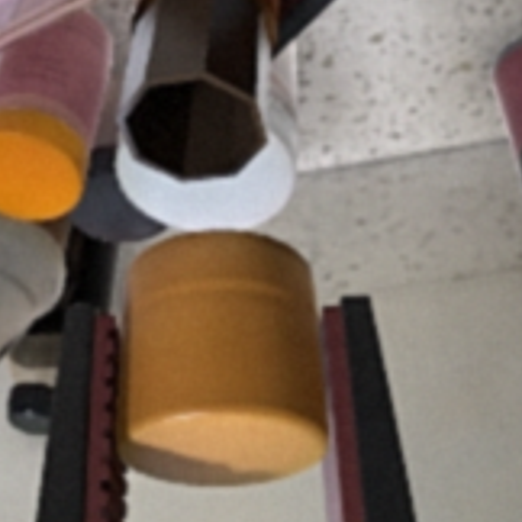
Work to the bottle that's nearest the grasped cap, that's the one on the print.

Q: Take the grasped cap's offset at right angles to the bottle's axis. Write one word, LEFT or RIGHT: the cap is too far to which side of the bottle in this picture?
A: RIGHT
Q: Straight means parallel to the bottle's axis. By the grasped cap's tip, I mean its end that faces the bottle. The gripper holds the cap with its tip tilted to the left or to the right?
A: The tip is tilted to the left.
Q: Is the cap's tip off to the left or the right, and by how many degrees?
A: The left, 5°
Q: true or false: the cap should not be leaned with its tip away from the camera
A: false
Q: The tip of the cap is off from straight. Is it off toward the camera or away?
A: toward
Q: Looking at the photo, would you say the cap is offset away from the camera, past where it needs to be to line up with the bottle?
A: Yes
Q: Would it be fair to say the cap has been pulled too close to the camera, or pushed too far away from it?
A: pushed
